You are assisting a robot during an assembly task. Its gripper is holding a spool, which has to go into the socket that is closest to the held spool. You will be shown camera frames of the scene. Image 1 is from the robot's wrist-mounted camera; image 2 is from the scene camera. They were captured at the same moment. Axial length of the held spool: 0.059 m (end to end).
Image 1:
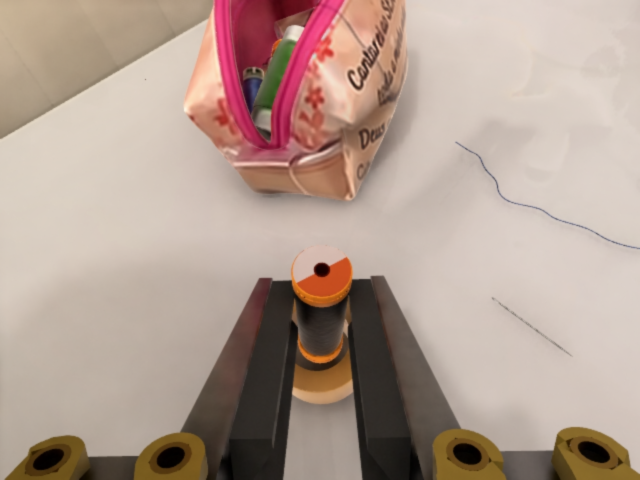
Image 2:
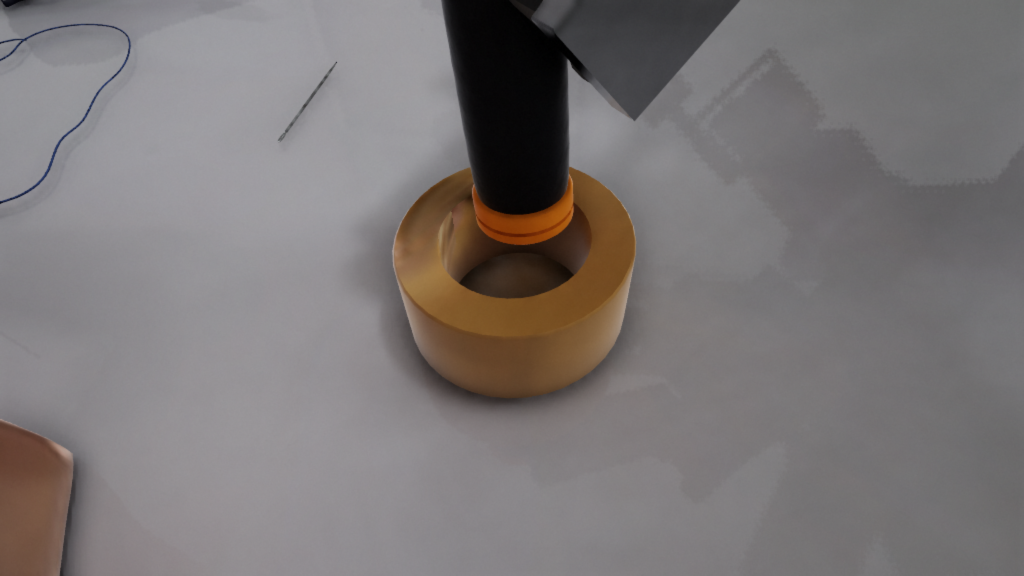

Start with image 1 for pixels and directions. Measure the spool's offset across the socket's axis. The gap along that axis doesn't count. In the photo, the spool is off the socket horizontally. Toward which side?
The right side

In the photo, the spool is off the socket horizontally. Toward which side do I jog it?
The left side

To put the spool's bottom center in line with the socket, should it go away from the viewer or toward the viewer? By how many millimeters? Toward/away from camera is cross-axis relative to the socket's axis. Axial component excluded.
3.7 mm away

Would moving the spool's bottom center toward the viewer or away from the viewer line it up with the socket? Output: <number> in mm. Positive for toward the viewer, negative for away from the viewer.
-3.7
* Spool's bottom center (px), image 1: (320, 341)
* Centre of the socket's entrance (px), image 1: (316, 335)
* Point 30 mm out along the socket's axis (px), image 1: (308, 306)
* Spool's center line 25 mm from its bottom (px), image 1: (320, 316)
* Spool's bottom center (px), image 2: (524, 213)
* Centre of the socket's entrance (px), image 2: (514, 237)
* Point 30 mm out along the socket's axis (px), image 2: (510, 91)
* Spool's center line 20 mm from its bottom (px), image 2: (515, 115)
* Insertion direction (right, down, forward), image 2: [0.02, 0.62, 0.78]
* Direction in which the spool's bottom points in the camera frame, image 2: [0.09, 0.67, 0.73]
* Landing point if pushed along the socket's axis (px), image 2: (524, 223)
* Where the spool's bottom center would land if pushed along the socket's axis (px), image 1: (320, 343)
